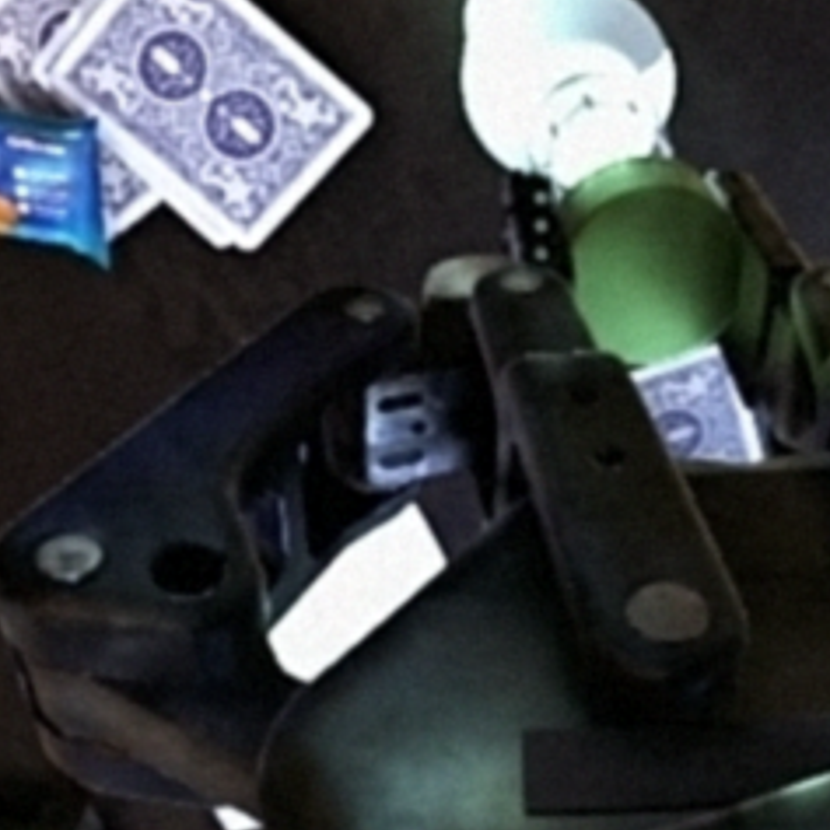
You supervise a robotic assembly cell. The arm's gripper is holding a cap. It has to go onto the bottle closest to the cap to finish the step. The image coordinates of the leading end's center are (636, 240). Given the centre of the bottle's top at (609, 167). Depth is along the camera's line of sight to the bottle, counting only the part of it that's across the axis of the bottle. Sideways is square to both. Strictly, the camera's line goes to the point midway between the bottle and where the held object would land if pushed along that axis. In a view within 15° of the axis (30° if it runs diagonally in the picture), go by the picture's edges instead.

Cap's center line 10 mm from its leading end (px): (647, 264)
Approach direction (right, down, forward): [0.03, -0.30, 0.95]
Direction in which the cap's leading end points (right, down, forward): [0.03, -0.29, 0.96]
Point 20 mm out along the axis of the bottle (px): (626, 206)
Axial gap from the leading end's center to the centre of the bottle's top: 2.36 cm
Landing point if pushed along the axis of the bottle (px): (614, 190)
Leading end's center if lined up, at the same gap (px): (630, 214)

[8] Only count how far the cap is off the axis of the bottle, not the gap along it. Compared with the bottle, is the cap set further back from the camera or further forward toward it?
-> Further back

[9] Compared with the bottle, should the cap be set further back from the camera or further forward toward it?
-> Further forward

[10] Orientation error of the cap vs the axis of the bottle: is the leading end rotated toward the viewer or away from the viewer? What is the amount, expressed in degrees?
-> 0°
